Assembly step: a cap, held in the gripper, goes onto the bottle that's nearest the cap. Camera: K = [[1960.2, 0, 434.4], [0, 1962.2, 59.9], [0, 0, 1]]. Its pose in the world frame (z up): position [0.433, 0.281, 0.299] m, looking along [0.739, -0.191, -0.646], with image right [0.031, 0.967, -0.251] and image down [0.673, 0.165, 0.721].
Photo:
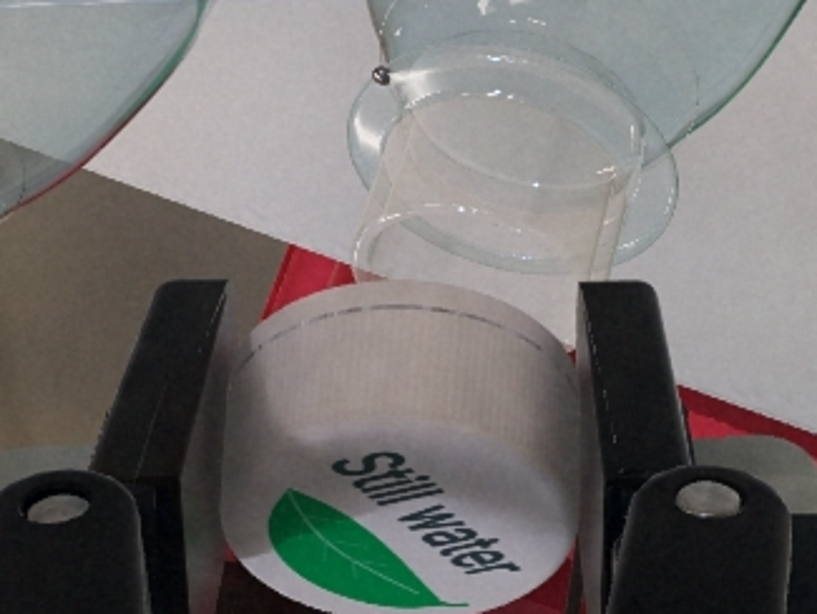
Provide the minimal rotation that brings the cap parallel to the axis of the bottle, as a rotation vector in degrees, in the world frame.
[14, 4, 0]
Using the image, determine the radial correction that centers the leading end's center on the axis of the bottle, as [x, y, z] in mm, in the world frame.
[0.5, 3.4, 0.0]
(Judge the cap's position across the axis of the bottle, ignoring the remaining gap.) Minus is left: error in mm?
-3.5 mm
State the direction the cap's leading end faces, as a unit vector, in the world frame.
[0.07, -0.23, -0.97]
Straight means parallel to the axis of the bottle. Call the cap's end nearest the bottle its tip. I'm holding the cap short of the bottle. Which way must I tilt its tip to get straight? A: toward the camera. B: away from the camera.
A
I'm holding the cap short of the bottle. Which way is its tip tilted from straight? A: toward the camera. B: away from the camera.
B
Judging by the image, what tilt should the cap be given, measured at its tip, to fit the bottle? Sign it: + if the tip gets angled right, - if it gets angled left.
13°
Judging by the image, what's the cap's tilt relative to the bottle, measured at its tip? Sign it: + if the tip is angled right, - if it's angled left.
-13°
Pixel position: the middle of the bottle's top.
(472, 290)
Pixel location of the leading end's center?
(404, 390)
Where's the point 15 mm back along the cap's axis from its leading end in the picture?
(399, 529)
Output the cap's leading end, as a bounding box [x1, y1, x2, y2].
[228, 278, 578, 490]
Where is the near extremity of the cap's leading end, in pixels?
(432, 279)
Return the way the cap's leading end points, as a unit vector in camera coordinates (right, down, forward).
[0.02, -0.69, 0.72]
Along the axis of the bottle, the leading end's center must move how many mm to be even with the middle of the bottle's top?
13.0 mm
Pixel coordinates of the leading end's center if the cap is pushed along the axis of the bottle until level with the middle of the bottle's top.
(438, 280)
